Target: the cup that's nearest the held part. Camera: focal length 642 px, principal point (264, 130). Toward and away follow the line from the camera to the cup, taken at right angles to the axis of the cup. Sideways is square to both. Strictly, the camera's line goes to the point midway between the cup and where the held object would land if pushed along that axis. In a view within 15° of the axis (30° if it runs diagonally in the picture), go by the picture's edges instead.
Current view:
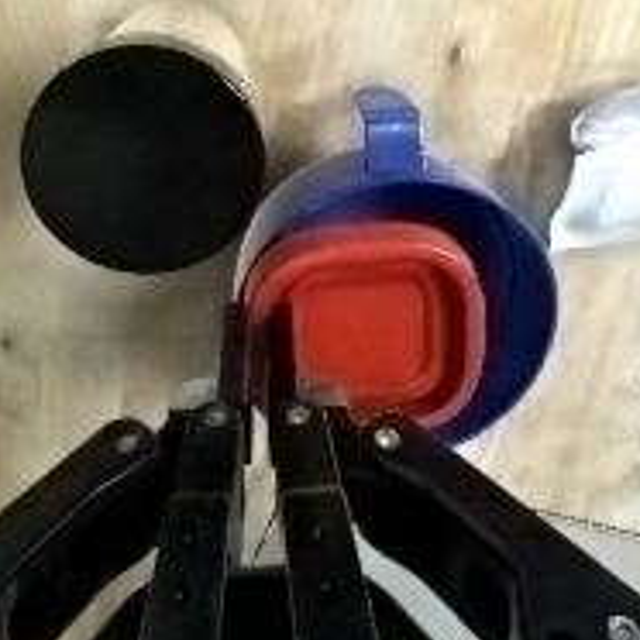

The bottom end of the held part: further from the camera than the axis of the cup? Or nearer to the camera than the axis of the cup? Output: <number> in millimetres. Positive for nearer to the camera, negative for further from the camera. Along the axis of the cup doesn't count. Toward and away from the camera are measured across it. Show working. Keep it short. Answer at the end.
Leading end at (356, 330), cup at (397, 331)
Gap along the axis ≈ 14.2 mm
Pushed straight in, it lands at (347, 303)
Its miss has a component of 43.5 px nearer to the camera
Scale that way ≈ 2.68 px/mm
Offset = 43.5 / 2.68 = 16.2 mm
Answer: 16.2
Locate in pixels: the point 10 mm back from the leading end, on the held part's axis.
(361, 352)
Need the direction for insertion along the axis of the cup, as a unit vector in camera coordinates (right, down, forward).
[-0.06, -0.30, 0.95]
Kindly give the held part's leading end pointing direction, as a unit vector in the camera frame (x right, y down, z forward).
[-0.02, -0.34, 0.94]
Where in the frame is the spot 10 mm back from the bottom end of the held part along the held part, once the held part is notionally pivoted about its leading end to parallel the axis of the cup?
(363, 351)
